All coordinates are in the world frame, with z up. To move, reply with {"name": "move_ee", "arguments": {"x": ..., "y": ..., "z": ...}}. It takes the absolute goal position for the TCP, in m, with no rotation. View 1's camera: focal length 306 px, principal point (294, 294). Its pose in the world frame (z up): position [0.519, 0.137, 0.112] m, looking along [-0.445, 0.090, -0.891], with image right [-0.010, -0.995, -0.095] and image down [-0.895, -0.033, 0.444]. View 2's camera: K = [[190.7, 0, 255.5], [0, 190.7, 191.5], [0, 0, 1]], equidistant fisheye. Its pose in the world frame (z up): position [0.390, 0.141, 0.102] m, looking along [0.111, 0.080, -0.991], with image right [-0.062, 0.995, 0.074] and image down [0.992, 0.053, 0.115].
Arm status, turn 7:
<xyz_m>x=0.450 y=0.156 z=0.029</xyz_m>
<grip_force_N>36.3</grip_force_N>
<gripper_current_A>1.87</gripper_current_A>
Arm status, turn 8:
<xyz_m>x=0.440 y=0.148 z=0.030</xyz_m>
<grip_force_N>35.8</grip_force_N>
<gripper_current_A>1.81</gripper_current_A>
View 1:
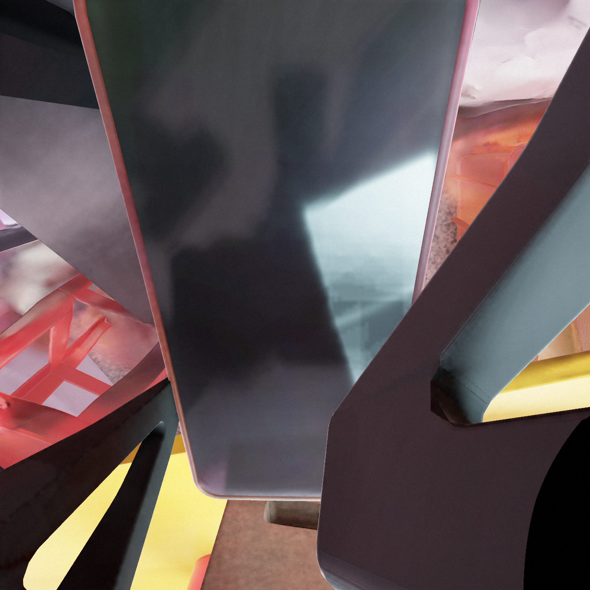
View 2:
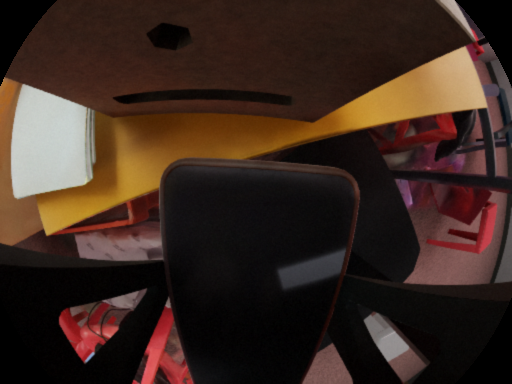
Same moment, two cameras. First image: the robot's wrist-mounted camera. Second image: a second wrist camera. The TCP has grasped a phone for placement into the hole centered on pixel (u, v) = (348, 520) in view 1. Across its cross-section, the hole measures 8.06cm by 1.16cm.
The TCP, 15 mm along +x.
{"name": "move_ee", "arguments": {"x": 0.455, "y": 0.148, "z": 0.030}}
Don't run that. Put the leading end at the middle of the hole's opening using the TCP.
{"name": "move_ee", "arguments": {"x": 0.414, "y": 0.121, "z": 0.025}}
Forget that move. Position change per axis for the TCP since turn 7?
x=-0.010 y=-0.008 z=0.001
